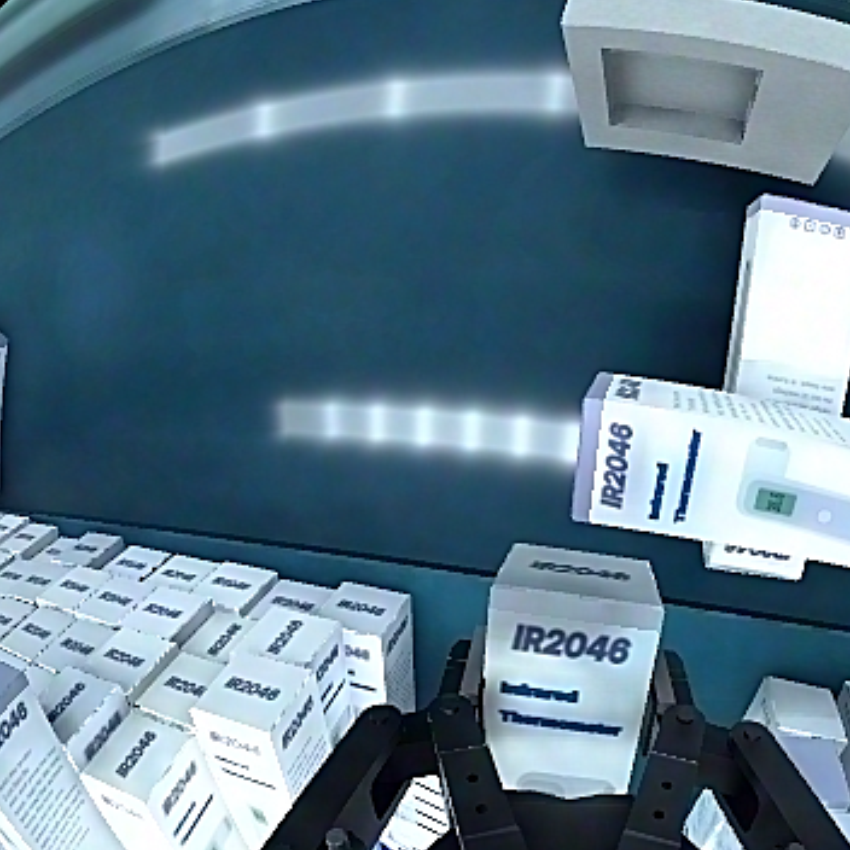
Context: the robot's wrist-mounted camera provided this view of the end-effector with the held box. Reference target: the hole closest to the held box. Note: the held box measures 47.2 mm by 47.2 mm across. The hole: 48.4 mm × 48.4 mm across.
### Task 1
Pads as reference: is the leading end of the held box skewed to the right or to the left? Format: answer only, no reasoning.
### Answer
right

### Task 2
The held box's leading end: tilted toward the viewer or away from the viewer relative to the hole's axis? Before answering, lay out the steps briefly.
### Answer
Leading end at (580,570)
50 mm back along its center line: (560,712)
If it were straight, that would be at (558,719)
The difference has a component of 6.9 px away from the viewer
At about 1.25 px/mm, that's 6.9 / 1.25 = 5.5 mm
Its tail end leans asin(5.5 / 50) = 6° that way, so its leading end points toward the viewer
=> toward

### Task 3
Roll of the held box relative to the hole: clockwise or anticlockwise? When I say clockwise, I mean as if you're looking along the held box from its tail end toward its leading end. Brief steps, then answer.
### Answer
Across its leading end, its midline runs from (503,560) to (656,581)
Matched to the hole, that would run from (505,558) to (656,583)
So it's rolled about 5° clockwise
=> clockwise

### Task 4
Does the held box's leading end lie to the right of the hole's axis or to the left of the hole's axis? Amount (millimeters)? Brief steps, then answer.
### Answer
Leading end at (580,570), hole at (678,98)
Gap along the axis ≈ 163.2 mm
Pushed straight in, it lands at (661,94)
Its miss has a component of 17.5 px to the left
Scale that way ≈ 3.06 px/mm
Offset = 17.5 / 3.06 = 5.7 mm
=> left, 5.7 mm

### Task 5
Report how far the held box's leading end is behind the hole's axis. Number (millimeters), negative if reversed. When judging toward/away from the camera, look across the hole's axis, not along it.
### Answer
-0.4

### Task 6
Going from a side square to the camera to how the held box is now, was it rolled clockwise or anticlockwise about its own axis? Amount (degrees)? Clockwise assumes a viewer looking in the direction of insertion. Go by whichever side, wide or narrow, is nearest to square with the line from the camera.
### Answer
clockwise, 1°

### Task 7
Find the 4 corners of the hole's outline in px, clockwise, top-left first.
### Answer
(600,47), (763,70), (740,145), (609,125)

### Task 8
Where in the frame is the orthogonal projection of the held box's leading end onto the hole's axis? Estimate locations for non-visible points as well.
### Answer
(599,573)
